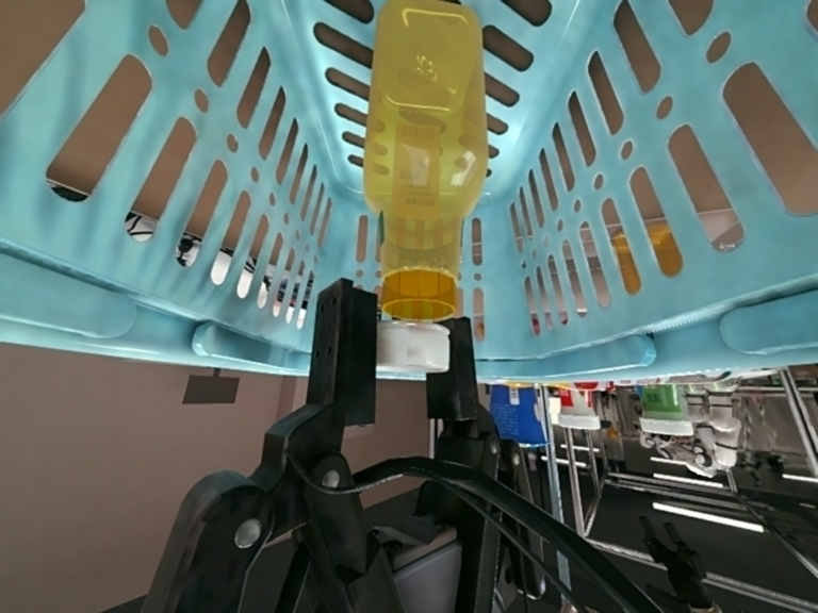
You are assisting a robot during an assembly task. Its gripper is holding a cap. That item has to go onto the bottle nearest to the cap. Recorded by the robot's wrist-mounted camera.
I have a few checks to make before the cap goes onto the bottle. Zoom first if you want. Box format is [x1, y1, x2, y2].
[330, 250, 480, 400]
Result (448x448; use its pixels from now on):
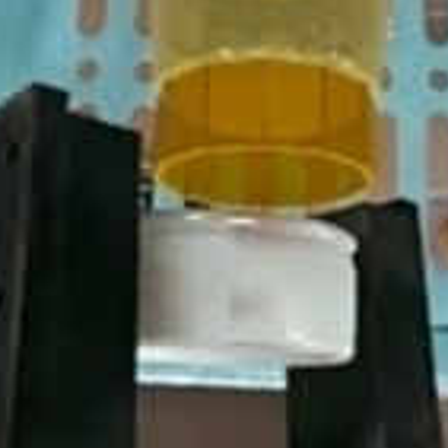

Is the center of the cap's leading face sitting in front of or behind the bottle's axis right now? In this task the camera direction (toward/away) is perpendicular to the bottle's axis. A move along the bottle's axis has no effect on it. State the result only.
Behind

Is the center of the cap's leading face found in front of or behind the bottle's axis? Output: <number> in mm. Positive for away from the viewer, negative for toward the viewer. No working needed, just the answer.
2.7

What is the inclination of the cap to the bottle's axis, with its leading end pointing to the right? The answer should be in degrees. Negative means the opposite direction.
0

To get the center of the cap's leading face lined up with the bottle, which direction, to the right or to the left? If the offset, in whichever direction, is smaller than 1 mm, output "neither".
Right

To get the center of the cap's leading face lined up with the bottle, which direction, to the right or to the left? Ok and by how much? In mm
Right, 5.9 mm

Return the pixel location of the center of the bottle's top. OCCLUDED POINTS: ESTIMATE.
(263, 182)

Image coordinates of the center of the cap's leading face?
(221, 239)

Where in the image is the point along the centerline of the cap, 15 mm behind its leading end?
(217, 343)

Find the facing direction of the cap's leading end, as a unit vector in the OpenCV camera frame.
[0.03, -0.96, 0.29]

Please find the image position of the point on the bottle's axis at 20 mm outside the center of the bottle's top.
(260, 319)

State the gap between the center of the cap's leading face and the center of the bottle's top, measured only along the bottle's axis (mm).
8.3 mm

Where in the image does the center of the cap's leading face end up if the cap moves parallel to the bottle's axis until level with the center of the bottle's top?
(223, 185)

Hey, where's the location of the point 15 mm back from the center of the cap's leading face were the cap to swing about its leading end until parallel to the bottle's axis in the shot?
(217, 343)

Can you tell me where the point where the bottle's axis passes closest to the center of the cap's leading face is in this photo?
(262, 236)
